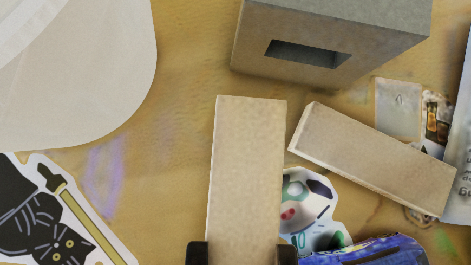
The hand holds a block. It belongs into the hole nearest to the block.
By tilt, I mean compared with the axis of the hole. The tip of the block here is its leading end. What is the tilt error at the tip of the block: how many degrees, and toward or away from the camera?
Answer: 5.0° toward the camera

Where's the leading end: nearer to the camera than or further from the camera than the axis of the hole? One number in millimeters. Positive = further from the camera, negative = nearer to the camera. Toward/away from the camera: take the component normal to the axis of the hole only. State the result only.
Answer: -6.1

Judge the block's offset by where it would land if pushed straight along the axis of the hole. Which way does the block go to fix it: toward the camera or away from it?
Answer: Away from the camera, 6.1 mm.

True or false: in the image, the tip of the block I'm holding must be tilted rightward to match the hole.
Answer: True

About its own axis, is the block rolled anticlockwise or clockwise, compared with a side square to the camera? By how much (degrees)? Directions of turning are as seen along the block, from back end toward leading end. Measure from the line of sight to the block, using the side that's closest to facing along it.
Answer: 6.1 deg clockwise

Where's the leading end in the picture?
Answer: (250, 99)

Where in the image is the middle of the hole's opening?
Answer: (305, 55)

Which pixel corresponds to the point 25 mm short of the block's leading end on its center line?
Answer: (245, 168)

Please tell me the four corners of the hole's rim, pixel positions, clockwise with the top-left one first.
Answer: (272, 38), (353, 54), (334, 69), (263, 55)

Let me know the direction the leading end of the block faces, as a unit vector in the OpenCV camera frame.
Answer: [0.07, -0.99, 0.09]

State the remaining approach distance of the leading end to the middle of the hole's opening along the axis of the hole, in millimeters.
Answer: 21.8 mm

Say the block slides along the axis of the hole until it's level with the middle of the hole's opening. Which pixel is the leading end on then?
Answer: (259, 43)
